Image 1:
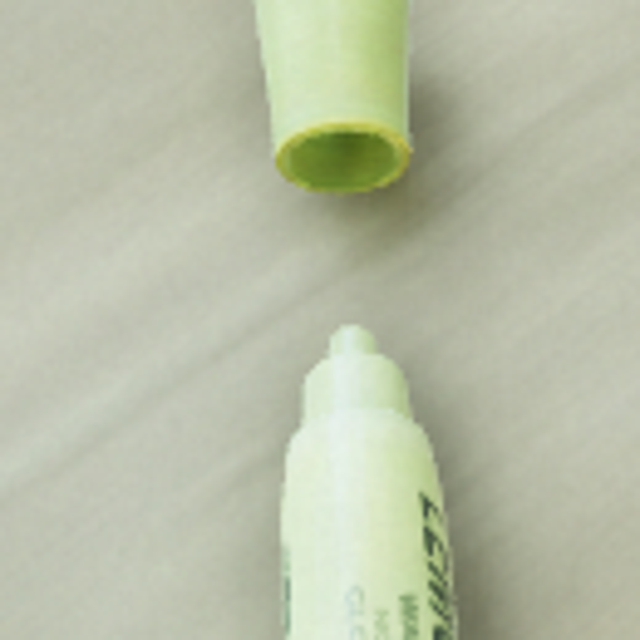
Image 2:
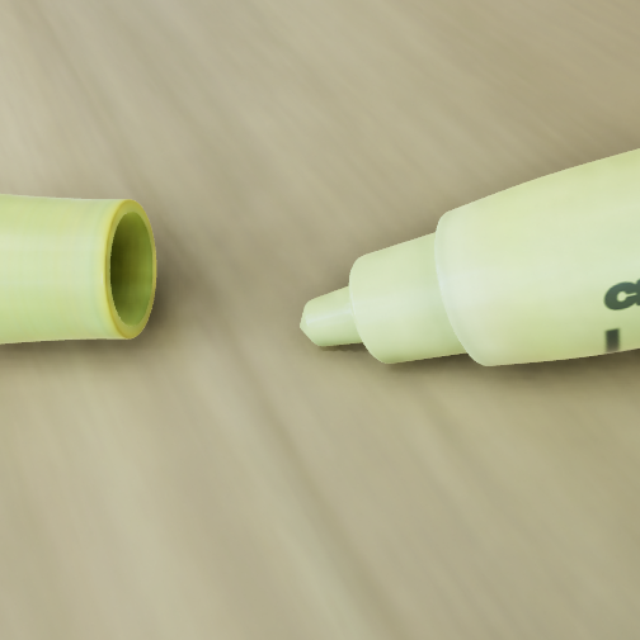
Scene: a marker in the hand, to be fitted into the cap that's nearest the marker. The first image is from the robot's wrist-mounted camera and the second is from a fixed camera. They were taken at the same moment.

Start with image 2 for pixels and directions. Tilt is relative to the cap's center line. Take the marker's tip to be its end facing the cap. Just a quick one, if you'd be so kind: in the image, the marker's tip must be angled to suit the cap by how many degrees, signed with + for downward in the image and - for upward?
-13°
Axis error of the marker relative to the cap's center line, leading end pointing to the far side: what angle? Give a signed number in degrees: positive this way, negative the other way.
+14
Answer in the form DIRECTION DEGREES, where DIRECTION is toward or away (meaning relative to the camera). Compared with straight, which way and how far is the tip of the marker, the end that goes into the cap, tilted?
away 14
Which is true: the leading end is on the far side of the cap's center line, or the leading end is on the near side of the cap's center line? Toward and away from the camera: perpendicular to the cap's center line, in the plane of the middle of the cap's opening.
Far side
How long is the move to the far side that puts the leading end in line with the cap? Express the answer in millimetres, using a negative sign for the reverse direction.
-6.0
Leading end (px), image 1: (351, 329)
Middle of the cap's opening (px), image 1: (342, 160)
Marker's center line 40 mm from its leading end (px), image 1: (369, 607)
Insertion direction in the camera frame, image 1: [-0.07, -0.95, 0.30]
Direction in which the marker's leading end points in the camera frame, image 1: [-0.07, -0.80, 0.59]
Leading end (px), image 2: (299, 327)
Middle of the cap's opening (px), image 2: (132, 269)
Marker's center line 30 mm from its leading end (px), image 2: (581, 261)
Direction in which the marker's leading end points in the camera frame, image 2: [-0.75, 0.23, 0.62]
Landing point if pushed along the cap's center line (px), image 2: (151, 323)
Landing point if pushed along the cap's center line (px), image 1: (343, 198)
